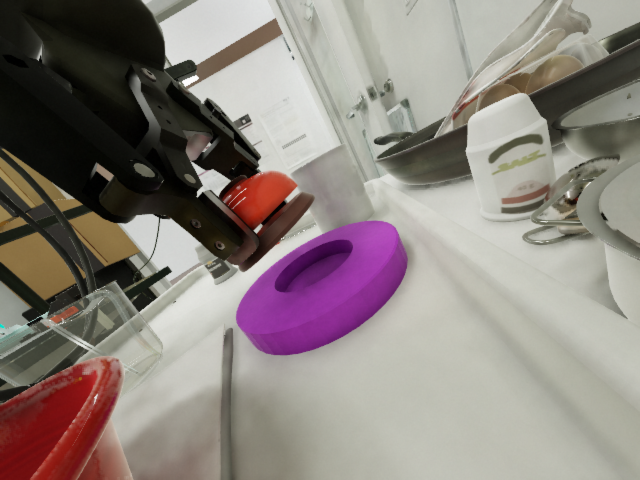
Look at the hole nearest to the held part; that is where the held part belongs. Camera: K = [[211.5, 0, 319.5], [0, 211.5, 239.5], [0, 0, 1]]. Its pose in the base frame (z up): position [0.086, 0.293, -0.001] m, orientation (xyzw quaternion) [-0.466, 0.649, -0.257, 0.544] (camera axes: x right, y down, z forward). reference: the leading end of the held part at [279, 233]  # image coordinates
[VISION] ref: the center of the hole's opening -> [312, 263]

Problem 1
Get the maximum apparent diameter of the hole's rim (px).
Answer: 89 px
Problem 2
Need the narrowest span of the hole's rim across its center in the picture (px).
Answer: 31 px
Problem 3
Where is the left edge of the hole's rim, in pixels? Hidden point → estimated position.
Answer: [274, 286]
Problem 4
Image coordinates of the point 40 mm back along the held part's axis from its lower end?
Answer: [234, 191]
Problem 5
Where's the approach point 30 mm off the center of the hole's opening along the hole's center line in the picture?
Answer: [294, 232]
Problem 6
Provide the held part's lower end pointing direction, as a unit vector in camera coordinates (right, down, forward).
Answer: [0.69, 0.68, 0.25]
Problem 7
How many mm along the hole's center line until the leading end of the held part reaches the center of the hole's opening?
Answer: 38.2 mm
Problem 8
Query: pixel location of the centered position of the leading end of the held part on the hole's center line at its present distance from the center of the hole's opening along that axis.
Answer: [289, 223]
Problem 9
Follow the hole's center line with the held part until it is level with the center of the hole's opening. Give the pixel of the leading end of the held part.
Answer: [306, 276]
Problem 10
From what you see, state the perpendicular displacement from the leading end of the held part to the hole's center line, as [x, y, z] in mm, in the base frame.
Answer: [19.7, -4.5, 0.0]
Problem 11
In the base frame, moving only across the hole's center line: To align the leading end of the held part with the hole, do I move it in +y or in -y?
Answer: -y
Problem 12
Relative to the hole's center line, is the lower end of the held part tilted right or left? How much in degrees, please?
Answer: right, 16 degrees
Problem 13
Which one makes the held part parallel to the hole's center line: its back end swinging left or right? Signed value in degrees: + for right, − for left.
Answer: 16
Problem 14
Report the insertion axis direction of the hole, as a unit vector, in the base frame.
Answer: [0.00, 0.00, -1.00]
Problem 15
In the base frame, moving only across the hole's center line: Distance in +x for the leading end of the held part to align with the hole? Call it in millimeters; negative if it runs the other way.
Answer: 19.7
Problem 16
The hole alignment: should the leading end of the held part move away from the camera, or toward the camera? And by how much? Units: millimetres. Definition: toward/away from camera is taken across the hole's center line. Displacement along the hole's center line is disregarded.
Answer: Hard to tell from this view: somewhere between 14.0 mm away and 24.0 mm away. A closer look or another angle would help.
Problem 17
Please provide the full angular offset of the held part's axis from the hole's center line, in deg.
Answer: 16 degrees
